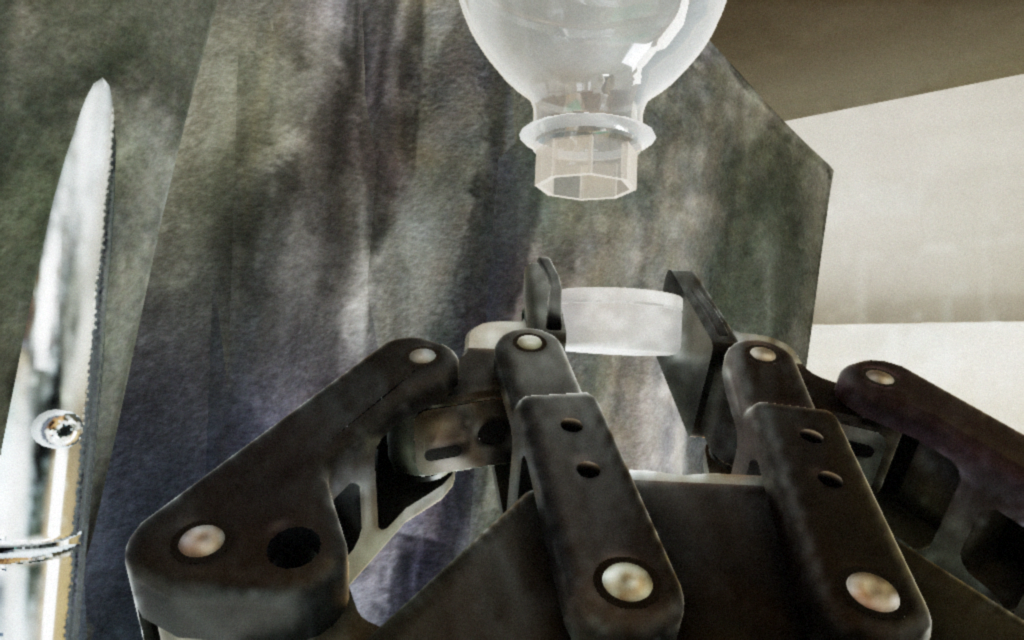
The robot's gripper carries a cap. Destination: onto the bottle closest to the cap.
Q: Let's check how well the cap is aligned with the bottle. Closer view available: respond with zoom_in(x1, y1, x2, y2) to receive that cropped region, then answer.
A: zoom_in(480, 150, 750, 420)
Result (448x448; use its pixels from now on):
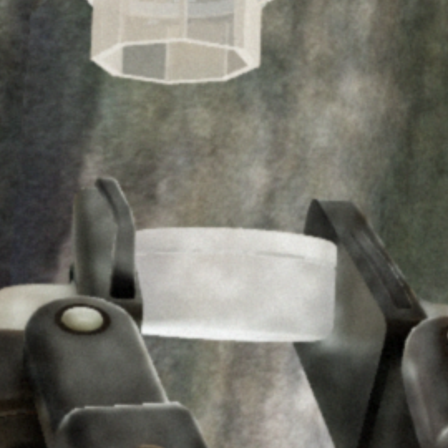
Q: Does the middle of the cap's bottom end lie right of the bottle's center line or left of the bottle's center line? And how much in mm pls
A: right, 7.5 mm
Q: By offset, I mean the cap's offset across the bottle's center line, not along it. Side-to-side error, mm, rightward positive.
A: 7.5 mm
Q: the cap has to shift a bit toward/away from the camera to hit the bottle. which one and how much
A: away, 5.7 mm
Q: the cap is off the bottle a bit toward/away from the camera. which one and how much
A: toward, 5.7 mm
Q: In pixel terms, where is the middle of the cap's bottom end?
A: [225, 242]
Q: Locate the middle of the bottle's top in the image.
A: [175, 62]
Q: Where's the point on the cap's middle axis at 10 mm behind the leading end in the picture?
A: [222, 318]
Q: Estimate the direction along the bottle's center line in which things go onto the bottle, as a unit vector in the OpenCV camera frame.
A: [0.04, -0.99, 0.09]
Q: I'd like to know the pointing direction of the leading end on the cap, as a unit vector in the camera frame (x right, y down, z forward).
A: [0.06, -0.99, 0.09]
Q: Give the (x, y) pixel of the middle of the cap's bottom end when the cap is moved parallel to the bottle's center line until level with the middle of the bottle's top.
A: [231, 51]
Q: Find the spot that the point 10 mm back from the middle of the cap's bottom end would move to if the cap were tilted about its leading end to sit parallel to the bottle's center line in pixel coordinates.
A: [223, 318]
